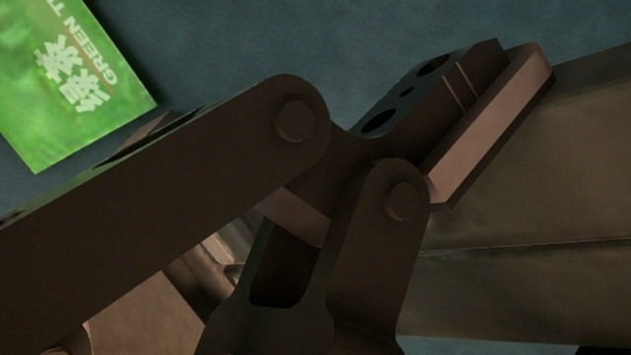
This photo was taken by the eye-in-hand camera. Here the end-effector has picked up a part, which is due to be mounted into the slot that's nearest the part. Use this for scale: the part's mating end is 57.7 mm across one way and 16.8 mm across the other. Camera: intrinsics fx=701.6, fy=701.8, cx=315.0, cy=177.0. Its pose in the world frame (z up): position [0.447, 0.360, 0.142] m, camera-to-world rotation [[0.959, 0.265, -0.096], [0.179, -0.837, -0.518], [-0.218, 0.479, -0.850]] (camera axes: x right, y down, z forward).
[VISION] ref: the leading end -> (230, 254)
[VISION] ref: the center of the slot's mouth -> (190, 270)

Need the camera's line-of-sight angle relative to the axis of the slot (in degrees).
29 degrees
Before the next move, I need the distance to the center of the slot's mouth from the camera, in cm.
26.9 cm
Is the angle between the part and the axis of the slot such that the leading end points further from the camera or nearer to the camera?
Further
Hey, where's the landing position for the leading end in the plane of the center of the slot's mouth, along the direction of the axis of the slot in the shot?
(186, 258)
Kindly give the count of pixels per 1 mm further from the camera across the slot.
2.4
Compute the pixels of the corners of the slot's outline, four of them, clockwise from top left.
(125, 225), (159, 195), (248, 311), (220, 344)
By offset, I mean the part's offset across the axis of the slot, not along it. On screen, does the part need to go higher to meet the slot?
No
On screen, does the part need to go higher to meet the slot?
No
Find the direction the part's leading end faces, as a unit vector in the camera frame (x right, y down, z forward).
[-0.60, 0.13, 0.79]
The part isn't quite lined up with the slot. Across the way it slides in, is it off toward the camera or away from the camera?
toward
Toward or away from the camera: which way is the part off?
Toward the camera
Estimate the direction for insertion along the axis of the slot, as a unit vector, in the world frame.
[-0.65, -0.62, -0.44]
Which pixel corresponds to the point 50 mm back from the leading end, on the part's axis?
(319, 246)
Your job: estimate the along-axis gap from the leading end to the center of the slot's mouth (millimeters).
30.4 mm
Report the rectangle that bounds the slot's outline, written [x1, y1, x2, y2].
[125, 195, 248, 344]
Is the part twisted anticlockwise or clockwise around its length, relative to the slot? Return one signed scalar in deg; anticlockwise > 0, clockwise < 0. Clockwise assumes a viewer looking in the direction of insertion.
0
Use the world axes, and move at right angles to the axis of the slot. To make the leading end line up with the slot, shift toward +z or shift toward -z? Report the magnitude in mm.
+z, 1.6 mm
